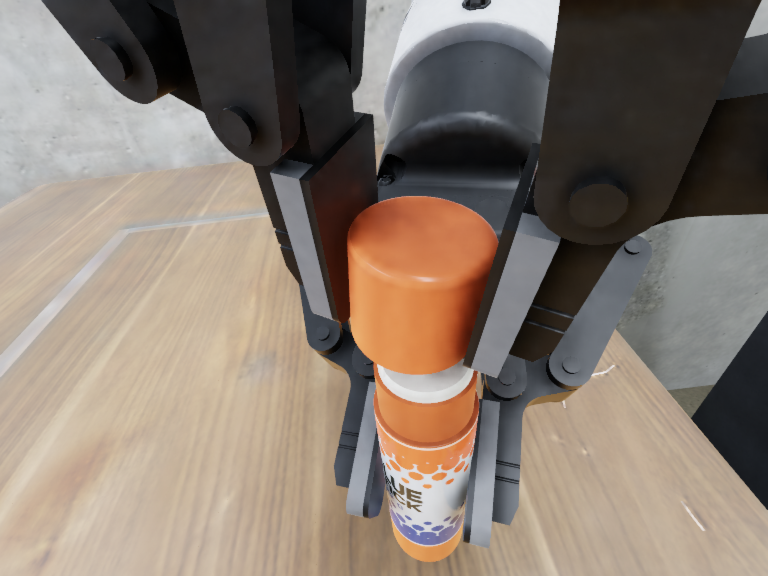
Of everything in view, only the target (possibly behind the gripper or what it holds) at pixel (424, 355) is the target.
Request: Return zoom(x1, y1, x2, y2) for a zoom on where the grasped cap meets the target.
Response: zoom(260, 210, 520, 470)
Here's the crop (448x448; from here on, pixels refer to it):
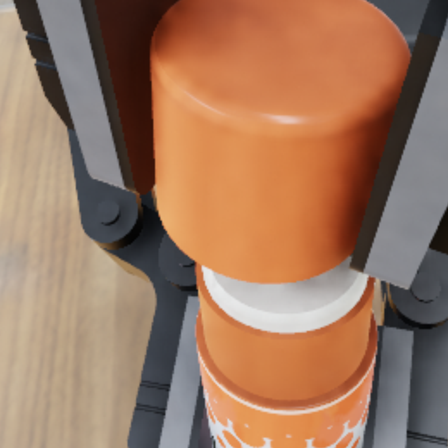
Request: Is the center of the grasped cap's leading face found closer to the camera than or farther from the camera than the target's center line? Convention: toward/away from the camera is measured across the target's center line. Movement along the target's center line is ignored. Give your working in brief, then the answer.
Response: Bottom at (262, 194), target at (283, 249)
Gap along the axis ≈ 9.5 mm
Pushed straight on, it lands at (265, 244)
Its miss has a component of 5.3 px farther from the camera
Scale that way ≈ 5.46 px/mm
Offset = 5.3 / 5.46 = 1.0 mm
Answer: farther
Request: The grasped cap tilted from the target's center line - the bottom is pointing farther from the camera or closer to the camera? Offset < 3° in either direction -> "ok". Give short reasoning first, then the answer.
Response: If it were straight, the grasped cap would be seen about 47° from end-on
It's seen about 42° from end-on
Its rear end leans 47 - 42 = 5° closer to the camera, so its bottom points farther from the camera
Answer: farther
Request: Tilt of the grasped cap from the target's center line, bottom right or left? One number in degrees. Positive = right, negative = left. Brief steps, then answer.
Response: Bottom at (262, 194)
20 mm back along its center line: (277, 71)
If it were straight, that would be at (256, 62)
The difference has a component of 20.7 px right
At about 9.18 px/mm, that's 20.7 / 9.18 = 2.3 mm
Its rear end leans asin(2.3 / 20) = 7° that way, so its bottom points left
Answer: -7
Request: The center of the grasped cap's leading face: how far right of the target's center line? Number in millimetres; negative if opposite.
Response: -2.5
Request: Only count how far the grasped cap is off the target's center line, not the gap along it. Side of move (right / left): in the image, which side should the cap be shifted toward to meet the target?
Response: Right
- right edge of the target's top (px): (368, 248)
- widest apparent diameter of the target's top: 166 px
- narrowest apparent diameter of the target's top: 124 px
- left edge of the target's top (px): (200, 251)
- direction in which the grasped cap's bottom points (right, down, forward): [-0.03, 0.73, 0.68]
